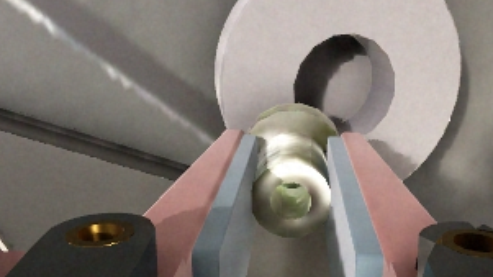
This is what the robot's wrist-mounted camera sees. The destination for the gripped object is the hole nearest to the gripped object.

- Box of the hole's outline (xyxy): [293, 33, 394, 142]
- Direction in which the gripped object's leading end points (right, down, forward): [0.03, -0.50, 0.86]
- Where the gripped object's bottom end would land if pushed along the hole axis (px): (290, 149)
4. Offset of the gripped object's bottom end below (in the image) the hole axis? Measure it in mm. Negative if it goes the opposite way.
13.8
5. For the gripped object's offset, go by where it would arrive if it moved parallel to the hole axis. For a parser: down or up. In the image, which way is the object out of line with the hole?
down
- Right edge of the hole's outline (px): (395, 88)
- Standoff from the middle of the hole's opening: 2.8 mm
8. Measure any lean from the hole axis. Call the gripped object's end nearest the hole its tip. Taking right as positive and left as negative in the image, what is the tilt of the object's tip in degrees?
11.4°
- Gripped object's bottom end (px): (292, 152)
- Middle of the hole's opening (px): (345, 90)
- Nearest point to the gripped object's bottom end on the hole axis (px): (348, 92)
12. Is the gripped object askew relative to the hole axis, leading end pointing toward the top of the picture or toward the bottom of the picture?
Up
